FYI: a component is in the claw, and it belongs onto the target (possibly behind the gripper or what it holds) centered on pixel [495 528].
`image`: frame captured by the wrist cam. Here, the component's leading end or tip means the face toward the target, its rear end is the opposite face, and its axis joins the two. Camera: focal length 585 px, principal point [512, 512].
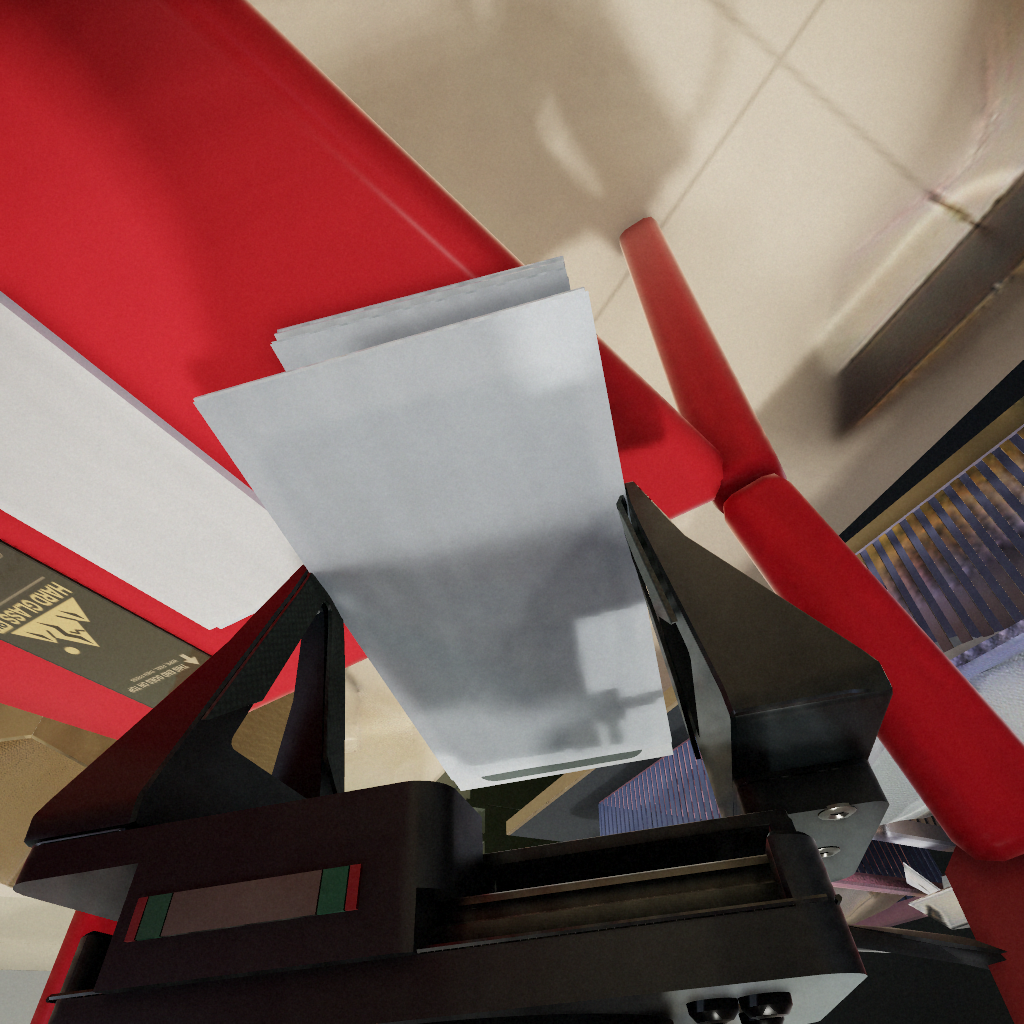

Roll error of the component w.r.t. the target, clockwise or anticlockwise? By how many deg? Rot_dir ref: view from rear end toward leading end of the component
anticlockwise, 1°

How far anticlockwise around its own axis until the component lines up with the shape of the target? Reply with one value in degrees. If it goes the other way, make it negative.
-1

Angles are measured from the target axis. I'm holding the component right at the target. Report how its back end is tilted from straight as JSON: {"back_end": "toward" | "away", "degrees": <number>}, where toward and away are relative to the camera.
{"back_end": "toward", "degrees": 6}

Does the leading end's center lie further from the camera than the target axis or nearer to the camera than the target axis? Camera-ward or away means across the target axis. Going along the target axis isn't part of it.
nearer
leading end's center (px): [501, 625]
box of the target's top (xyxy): [267, 268, 634, 667]
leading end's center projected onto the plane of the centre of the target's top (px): [499, 505]
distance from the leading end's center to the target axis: 11.4 mm
